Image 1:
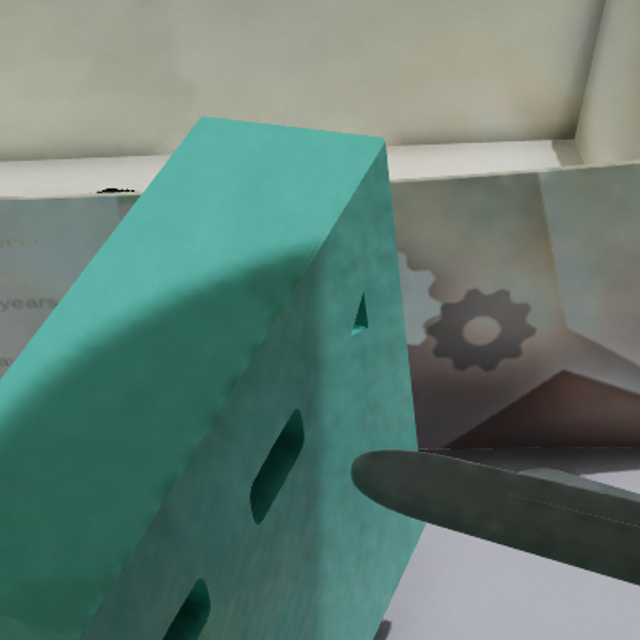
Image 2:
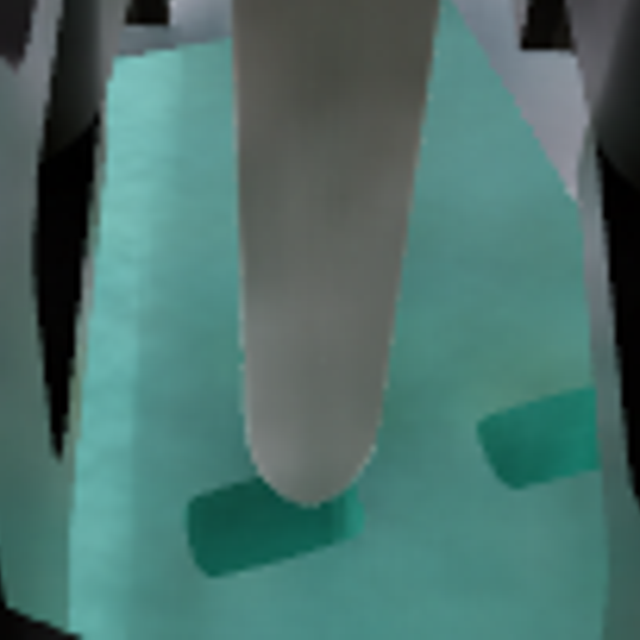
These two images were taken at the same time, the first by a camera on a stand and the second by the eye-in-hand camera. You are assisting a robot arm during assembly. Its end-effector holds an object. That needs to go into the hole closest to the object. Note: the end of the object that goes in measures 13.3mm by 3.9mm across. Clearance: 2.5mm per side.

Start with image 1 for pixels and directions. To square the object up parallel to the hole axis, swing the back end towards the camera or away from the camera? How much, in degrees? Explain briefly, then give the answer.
If it were straight, the object would be seen about 71° from end-on
It's seen about 73° from end-on
Its back end leans 73 - 71 = 2° away from the camera, so its leading end points towards the camera
=> Towards, 2°
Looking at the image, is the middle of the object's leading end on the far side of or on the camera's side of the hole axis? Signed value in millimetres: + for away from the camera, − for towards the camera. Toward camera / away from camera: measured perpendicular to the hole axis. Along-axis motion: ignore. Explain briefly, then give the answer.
Image 1: leading end at [352, 466], hole at [277, 465]
Image 2: leading end at [308, 492], hole at [274, 516]
Let g be the gap along the axis, d the offset away from image 1's camera, and s the offset downward in image 1
s ≈ -2.3 mm
In image 1 it looks 9.9 mm out along the axis: 0.93 g + 0.36 d = 9.9
In image 2 it looks 3.1 mm across the axis (right is positive): -0.85 d + 0.52 s = 3.1
Solving: g = 12.6 mm, d = -5.1 mm
=> -5.1
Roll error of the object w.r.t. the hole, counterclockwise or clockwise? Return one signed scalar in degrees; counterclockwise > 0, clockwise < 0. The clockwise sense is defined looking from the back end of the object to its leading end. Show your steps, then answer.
Across its leading end, its midline runs from [351, 477] to [352, 455]
Matched to the hole, that would run from [353, 475] to [351, 457]
So it's rolled about 15° clockwise
=> -15
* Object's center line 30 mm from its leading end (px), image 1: [570, 524]
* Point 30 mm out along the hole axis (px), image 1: [480, 513]
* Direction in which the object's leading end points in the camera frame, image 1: [-0.87, -0.21, 0.44]
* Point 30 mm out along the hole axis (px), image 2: [281, 333]
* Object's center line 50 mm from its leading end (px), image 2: [326, 102]
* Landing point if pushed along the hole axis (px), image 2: [304, 564]
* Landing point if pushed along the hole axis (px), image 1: [268, 447]
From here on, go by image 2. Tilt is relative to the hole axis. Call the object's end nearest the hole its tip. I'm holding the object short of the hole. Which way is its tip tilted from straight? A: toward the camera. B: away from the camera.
A
